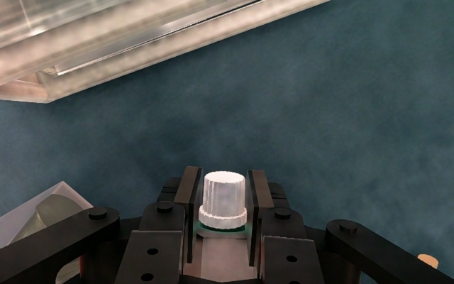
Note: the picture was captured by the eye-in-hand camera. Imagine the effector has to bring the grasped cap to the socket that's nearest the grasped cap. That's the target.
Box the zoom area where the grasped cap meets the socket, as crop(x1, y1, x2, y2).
crop(170, 160, 270, 260)
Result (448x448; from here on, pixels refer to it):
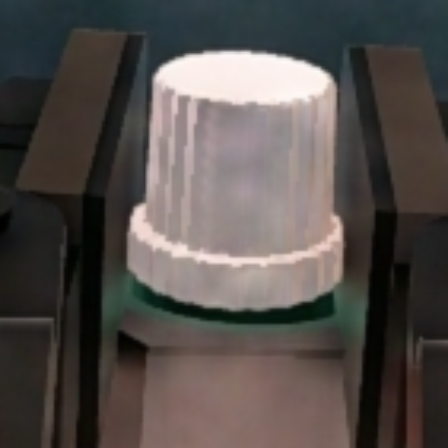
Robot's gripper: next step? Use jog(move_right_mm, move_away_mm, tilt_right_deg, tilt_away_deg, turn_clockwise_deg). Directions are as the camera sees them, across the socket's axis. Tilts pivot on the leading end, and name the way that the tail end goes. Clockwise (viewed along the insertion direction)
jog(0.6, 5.4, 1, 8, 0)
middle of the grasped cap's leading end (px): [235, 266]
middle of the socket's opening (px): [240, 288]
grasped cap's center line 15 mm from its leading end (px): [244, 103]
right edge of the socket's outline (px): [353, 296]
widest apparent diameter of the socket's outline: 228 px
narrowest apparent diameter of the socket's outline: 66 px
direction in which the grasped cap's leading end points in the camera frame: [-0.05, 0.98, 0.20]
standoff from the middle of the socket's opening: 3.6 mm
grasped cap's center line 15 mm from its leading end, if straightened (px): [246, 97]
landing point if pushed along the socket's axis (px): [232, 306]
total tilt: 8°
